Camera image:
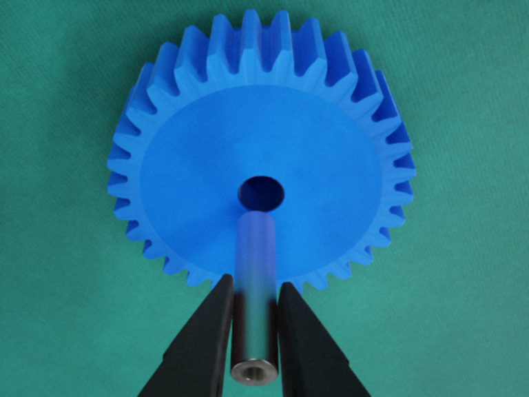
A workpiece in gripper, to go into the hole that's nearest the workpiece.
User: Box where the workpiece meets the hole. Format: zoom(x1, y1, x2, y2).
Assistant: zoom(110, 150, 350, 390)
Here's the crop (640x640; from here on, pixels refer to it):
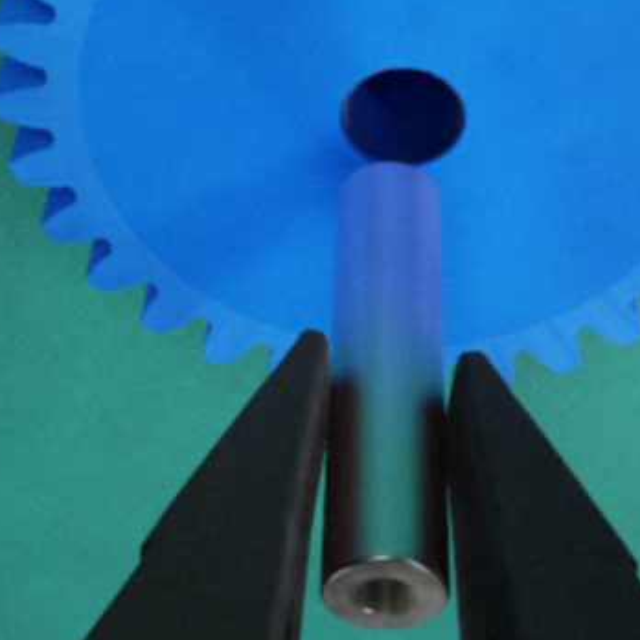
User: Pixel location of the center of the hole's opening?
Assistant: (402, 119)
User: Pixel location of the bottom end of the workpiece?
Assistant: (388, 197)
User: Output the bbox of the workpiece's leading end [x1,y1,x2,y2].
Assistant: [337, 159, 439, 232]
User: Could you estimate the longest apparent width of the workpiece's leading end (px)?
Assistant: 102
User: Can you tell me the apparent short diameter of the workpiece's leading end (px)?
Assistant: 73
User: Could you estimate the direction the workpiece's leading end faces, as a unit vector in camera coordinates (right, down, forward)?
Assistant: [-0.01, -0.66, 0.75]
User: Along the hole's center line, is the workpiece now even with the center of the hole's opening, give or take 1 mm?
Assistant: No
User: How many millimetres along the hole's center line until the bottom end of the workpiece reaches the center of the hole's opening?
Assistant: 6.8 mm
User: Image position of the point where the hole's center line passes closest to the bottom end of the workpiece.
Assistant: (402, 154)
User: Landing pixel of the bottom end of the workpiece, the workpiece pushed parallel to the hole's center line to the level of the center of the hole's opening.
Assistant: (388, 161)
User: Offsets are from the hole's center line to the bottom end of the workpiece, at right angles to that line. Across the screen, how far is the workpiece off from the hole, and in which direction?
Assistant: 1.7 mm to the left
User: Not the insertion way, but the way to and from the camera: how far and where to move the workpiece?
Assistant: 6.4 mm closer to the camera
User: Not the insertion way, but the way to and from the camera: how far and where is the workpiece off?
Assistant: 6.4 mm too far from the camera
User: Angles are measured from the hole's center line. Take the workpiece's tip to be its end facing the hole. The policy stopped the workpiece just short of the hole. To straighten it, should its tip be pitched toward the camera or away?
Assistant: Its tip should be pitched away from the camera.
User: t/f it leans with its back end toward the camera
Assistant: false
